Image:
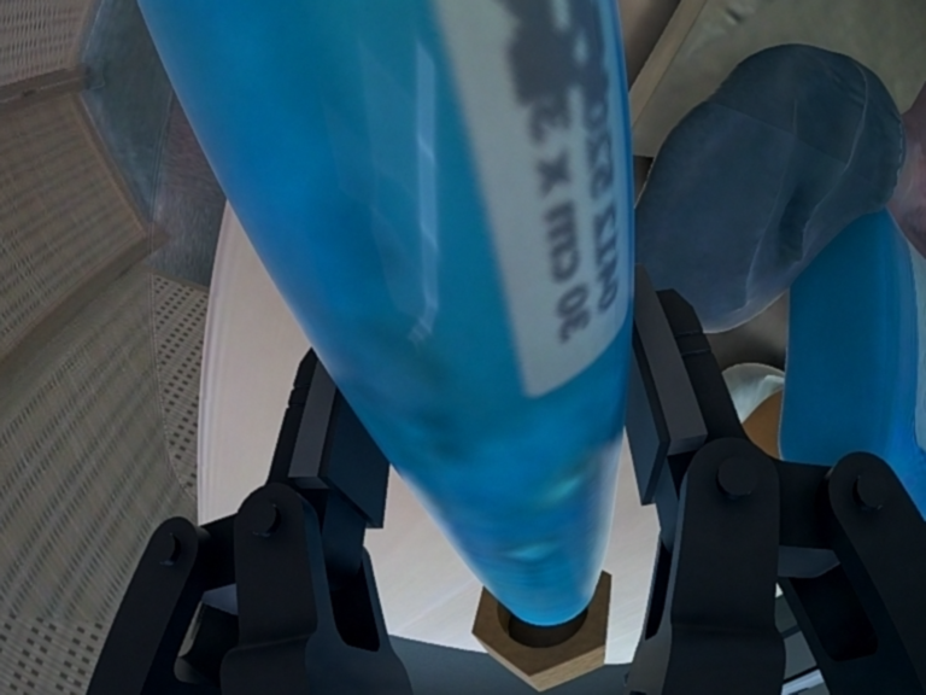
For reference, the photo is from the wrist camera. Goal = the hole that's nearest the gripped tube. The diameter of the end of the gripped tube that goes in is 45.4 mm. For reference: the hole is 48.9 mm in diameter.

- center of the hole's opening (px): [542, 605]
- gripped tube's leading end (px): [547, 579]
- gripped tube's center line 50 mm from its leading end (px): [539, 546]
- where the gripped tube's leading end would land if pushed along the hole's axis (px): [556, 611]
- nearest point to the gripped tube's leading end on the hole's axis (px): [532, 572]
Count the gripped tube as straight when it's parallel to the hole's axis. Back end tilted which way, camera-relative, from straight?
Toward the camera.
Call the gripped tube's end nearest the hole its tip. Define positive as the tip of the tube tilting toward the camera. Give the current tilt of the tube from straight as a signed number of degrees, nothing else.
-10.1
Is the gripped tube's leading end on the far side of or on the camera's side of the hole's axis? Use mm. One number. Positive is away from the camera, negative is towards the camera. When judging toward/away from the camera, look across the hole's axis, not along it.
-5.7
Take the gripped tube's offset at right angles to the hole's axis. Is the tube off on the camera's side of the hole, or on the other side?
the camera's side
